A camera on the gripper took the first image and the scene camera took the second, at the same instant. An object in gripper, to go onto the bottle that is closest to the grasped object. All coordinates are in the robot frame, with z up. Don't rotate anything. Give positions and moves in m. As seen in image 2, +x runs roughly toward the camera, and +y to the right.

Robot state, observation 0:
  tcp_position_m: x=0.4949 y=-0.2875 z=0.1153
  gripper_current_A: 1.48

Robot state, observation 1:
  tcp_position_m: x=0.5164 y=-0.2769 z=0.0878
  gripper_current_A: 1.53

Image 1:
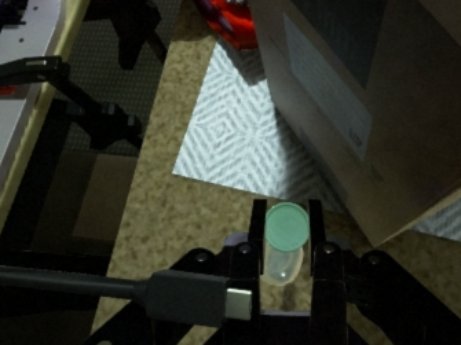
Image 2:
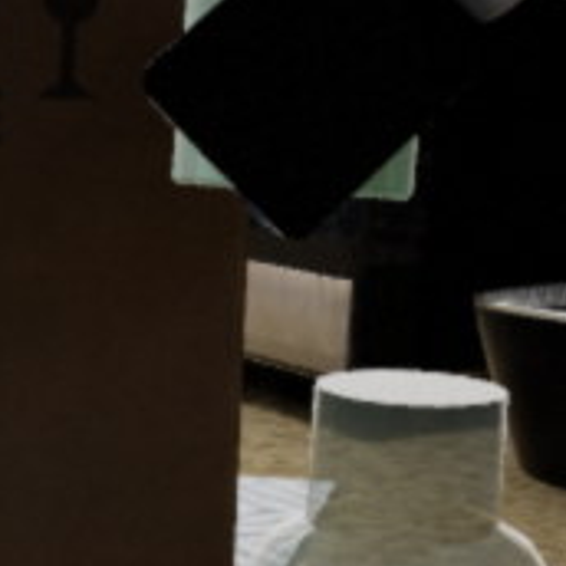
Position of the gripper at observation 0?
x=0.4949 y=-0.2875 z=0.1153
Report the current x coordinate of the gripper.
0.5164 m
